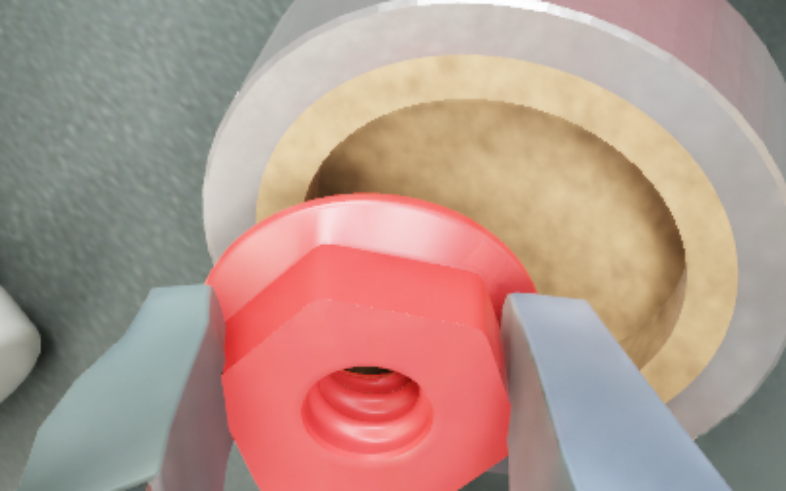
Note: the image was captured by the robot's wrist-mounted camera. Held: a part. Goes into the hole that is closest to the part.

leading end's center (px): [369, 328]
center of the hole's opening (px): [487, 264]
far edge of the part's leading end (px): [336, 446]
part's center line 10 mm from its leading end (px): [367, 397]
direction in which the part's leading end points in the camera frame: [0.04, -0.58, 0.81]
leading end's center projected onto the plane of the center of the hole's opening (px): [384, 288]
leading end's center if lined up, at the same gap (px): [475, 305]

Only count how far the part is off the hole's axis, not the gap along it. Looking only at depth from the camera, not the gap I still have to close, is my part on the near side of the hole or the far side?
It's on the far side.

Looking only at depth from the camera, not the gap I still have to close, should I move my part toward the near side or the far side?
Toward the near side.

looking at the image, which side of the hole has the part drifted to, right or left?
left
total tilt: 12°
